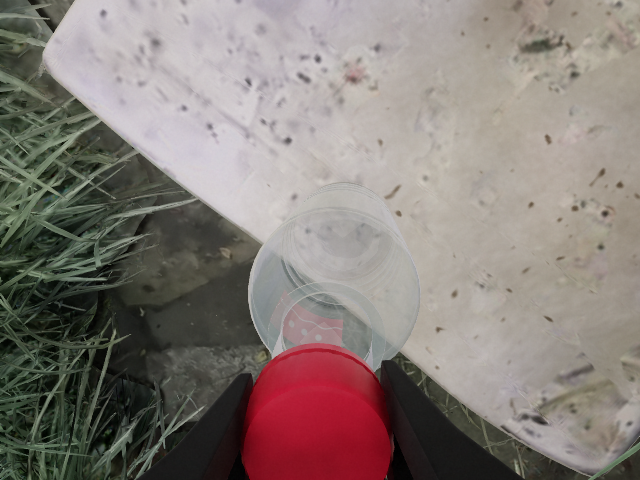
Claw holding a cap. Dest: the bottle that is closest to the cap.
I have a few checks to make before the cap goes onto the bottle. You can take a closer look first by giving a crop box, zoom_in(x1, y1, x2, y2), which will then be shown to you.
zoom_in(160, 180, 460, 480)
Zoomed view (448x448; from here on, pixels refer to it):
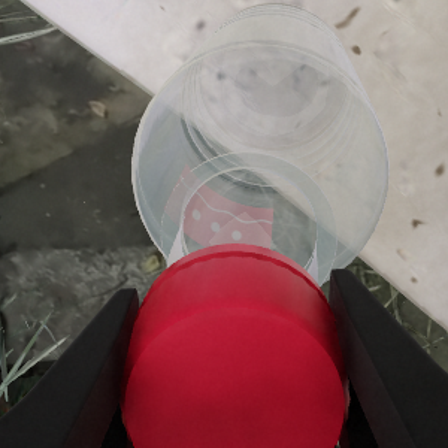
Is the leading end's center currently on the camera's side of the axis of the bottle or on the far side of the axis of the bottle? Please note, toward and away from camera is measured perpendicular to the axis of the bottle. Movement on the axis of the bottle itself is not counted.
Far side
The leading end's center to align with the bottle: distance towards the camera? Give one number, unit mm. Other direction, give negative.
+8
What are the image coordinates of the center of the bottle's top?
(241,277)
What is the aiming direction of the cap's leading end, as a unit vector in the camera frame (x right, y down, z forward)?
[0.00, -0.19, 0.98]
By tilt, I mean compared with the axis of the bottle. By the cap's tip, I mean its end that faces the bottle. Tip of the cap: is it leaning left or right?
Left.
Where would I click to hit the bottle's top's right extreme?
(317,291)
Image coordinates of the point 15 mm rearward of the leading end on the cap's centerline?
(234,396)
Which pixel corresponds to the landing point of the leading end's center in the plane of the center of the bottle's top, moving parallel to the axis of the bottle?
(237,319)
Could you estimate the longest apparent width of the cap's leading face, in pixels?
200 px
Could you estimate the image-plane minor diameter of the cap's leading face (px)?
182 px
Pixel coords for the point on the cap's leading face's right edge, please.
(333,349)
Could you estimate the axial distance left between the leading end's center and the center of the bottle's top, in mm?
5 mm
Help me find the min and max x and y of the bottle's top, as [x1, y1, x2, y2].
[166, 205, 318, 346]
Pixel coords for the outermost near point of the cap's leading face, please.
(249,243)
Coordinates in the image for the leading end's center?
(235,336)
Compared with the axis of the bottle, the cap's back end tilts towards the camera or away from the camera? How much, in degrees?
Towards, 1°
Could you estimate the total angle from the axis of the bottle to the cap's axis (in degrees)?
5°
